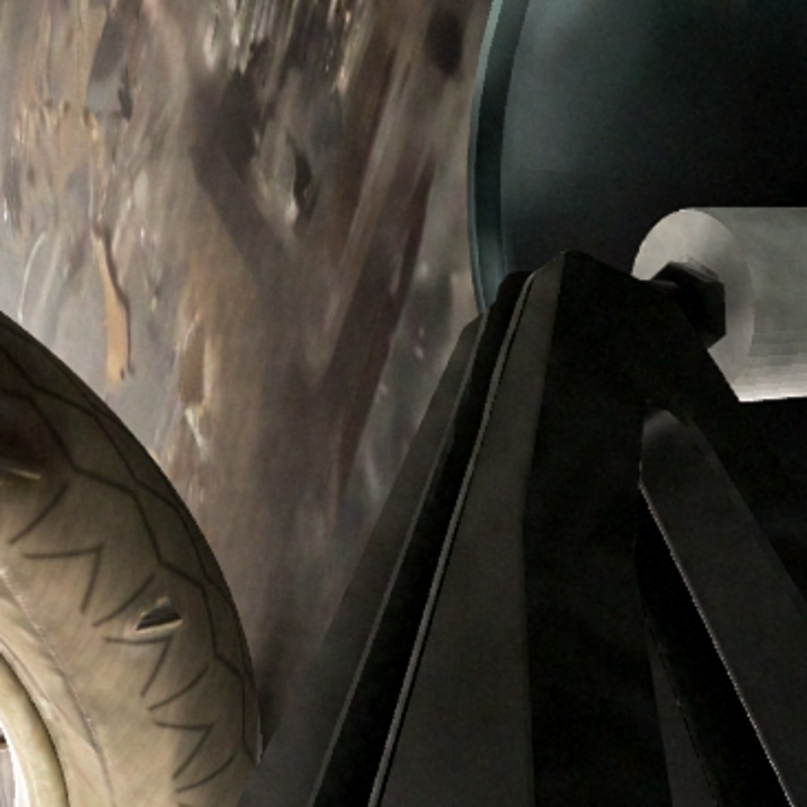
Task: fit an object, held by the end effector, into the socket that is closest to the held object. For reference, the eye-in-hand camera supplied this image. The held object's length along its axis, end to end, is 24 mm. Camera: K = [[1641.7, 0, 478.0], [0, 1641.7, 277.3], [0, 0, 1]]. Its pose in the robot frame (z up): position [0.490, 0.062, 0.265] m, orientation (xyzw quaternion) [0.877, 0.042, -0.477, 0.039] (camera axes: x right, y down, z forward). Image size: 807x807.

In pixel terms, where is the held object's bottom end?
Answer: (694, 312)
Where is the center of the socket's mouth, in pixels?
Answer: (688, 306)
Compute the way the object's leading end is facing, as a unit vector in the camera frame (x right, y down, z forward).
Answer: [0.72, 0.04, 0.70]
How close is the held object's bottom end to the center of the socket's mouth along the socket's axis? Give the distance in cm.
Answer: 0.2 cm
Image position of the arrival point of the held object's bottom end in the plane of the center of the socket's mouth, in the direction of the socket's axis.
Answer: (708, 311)
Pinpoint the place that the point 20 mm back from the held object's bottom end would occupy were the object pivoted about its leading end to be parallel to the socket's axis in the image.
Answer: (516, 321)
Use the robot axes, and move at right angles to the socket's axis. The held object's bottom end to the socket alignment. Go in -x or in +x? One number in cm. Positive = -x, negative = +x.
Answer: 0.3
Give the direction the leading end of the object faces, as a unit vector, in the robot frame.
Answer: [-0.19, -0.09, -0.98]
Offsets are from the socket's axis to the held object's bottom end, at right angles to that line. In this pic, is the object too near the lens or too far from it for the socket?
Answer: Too near
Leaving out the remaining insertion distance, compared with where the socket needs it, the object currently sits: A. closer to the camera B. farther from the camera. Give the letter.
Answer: A
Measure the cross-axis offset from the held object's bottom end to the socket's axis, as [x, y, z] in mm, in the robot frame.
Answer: [-2.8, 0.1, 0.0]
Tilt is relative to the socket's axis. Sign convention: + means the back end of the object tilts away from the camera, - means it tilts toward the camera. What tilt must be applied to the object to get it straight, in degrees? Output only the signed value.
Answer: +12
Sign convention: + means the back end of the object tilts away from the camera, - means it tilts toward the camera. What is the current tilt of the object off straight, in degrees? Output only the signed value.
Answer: -12
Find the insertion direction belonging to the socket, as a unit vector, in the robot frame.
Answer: [0.00, 0.00, -1.00]
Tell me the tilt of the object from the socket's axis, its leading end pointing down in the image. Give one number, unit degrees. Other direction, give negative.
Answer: 3
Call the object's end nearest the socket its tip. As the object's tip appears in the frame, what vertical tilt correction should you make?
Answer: Tip tilted up
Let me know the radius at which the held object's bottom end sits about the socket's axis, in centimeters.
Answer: 0.3 cm
